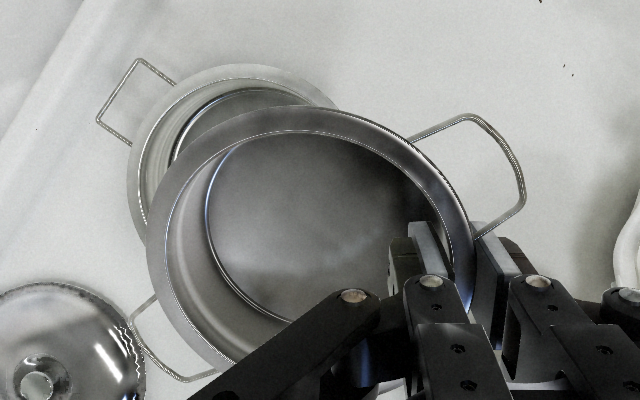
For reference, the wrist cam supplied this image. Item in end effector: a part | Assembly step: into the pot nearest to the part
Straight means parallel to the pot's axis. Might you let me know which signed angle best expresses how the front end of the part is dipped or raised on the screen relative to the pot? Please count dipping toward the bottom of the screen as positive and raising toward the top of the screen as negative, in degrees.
-15°
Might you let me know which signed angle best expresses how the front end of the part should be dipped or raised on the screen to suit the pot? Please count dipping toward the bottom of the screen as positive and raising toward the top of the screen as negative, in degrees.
+15°
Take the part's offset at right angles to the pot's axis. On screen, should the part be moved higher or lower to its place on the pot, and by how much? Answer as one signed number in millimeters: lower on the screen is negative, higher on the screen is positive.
+11.3 mm
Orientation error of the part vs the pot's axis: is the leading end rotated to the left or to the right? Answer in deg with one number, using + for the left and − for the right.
-4
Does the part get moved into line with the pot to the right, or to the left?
left
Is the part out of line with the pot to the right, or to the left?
right
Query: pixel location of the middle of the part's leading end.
x=318, y=229
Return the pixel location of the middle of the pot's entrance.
x=244, y=188
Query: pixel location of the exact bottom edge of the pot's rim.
x=246, y=293
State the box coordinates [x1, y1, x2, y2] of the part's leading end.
[201, 109, 442, 330]
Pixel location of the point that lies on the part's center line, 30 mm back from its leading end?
x=304, y=272
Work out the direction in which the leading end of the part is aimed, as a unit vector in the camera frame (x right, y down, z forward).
[0.14, -0.37, 0.92]
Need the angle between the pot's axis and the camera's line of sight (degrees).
13°
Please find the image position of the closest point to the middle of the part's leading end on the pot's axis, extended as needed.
x=227, y=196
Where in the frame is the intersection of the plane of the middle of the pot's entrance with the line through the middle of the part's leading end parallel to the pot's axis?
x=323, y=216
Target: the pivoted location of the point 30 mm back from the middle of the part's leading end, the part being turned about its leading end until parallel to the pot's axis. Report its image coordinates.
x=311, y=247
